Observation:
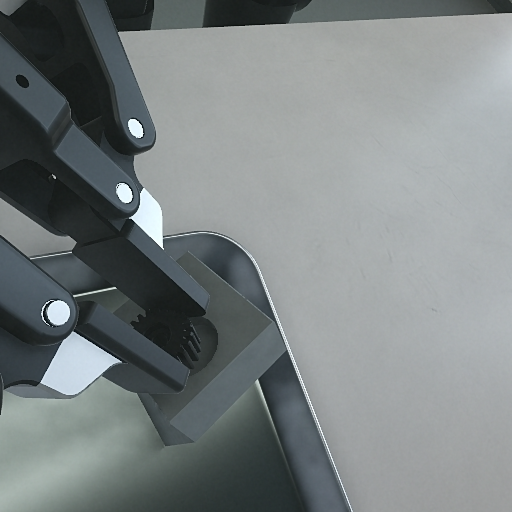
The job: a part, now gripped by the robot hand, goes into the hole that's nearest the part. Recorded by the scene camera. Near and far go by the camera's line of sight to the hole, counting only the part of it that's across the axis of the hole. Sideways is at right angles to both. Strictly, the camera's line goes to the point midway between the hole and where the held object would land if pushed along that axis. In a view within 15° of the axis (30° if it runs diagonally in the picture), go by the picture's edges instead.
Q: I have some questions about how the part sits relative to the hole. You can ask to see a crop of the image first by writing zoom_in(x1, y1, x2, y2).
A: zoom_in(80, 270, 260, 450)
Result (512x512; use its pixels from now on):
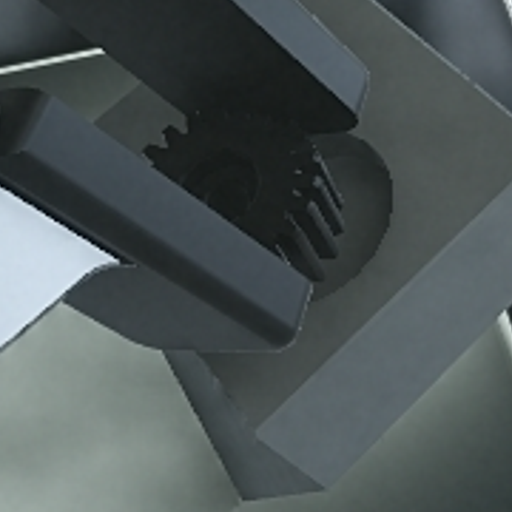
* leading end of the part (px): [250, 236]
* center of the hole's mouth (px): [301, 214]
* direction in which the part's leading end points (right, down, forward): [0.12, 0.62, 0.77]
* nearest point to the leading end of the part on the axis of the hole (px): [272, 180]
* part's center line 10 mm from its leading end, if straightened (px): [211, 195]
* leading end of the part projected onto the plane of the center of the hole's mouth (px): [281, 268]
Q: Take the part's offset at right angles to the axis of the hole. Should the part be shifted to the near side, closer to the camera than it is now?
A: No
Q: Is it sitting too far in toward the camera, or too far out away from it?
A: Too far in toward the camera
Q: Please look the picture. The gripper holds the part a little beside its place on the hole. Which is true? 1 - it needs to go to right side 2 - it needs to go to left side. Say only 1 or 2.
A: 1
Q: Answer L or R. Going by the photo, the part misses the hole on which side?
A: L
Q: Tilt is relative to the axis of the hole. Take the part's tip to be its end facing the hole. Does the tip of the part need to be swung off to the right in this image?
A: Yes.
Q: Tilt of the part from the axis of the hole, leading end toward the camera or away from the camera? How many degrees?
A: 6 degrees away
